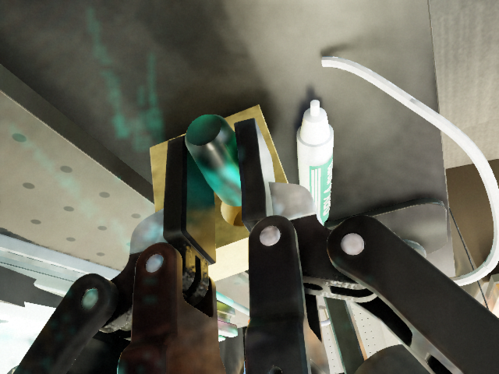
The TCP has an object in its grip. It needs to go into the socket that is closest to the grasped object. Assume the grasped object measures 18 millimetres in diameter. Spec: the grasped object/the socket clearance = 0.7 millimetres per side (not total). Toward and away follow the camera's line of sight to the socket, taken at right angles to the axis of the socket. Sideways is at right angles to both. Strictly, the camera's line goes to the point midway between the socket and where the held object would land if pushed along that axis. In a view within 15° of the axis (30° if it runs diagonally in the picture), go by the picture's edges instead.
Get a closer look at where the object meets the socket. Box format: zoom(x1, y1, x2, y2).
zoom(170, 80, 340, 250)
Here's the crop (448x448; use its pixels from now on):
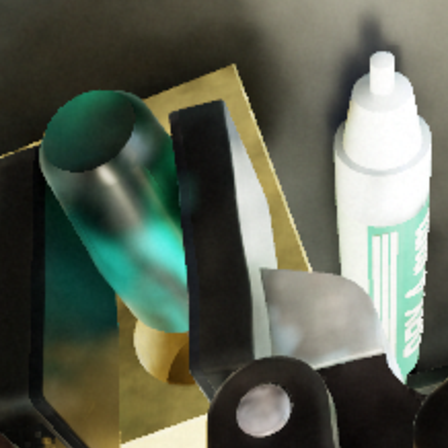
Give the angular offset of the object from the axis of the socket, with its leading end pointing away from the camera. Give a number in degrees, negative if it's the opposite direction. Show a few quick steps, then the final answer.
If it were straight, the object would be seen about 39° from end-on
It's seen about 35° from end-on
Its back end leans 39 - 35 = 4° towards the camera, so its leading end points away from the camera
Final answer: 4
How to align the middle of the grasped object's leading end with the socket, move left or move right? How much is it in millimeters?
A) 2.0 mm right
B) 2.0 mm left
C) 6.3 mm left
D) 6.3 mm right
B
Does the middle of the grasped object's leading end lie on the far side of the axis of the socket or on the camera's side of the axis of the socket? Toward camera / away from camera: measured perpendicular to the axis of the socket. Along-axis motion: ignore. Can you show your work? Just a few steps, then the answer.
Leading end at [183, 274], socket at [197, 326]
Gap along the axis ≈ 10.0 mm
Pushed straight in, it lands at [204, 311]
Its miss has a component of 8.9 px away from the camera
Scale that way ≈ 5.51 px/mm
Offset = 8.9 / 5.51 = 1.6 mm
Final answer: far side
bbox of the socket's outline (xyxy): [134, 271, 261, 385]
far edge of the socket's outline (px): [171, 281]
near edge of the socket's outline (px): [224, 375]
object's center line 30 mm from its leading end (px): [96, 152]
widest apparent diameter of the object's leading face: 128 px
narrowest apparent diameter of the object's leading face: 105 px
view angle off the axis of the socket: 36 degrees
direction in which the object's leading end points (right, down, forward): [0.31, 0.46, 0.83]
